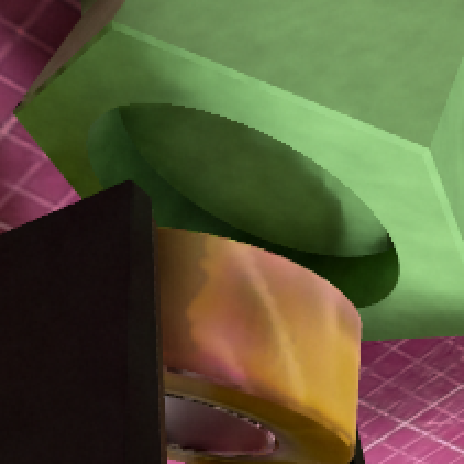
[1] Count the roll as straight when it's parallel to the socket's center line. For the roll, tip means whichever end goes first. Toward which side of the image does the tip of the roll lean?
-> Left

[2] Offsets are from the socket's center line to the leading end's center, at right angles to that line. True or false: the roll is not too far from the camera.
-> False

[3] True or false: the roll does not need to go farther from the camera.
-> True

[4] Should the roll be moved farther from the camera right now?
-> No

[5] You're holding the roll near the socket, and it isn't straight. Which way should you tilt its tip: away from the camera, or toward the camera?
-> toward

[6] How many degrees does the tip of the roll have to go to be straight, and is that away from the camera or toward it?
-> 2.1°, toward the camera
